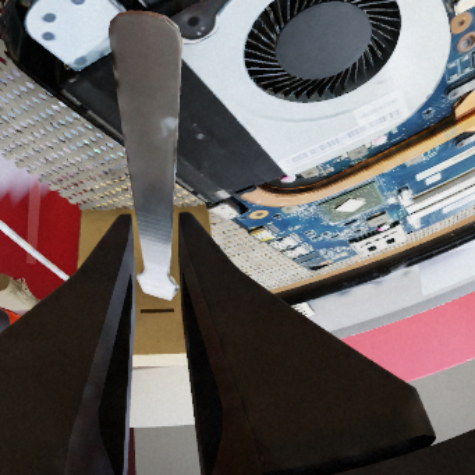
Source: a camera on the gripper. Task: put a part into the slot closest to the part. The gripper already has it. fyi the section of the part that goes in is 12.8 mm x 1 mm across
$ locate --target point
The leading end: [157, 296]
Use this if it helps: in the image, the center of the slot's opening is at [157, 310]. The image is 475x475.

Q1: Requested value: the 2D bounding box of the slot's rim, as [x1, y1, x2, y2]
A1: [139, 308, 174, 313]
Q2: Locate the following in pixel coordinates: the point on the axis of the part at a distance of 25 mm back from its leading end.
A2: [156, 272]
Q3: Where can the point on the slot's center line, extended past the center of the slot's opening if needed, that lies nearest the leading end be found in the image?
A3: [156, 296]
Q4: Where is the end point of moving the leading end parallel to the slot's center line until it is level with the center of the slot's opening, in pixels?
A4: [158, 310]
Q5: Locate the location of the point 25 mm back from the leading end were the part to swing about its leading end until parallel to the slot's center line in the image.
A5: [156, 272]
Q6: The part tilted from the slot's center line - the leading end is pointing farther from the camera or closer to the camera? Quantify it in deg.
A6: 0.3° farther
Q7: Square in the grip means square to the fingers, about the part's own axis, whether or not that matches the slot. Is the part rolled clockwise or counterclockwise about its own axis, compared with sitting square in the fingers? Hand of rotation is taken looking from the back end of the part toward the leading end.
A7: Clockwise
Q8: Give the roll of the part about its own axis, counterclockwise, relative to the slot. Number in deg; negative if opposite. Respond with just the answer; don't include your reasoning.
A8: -18.1
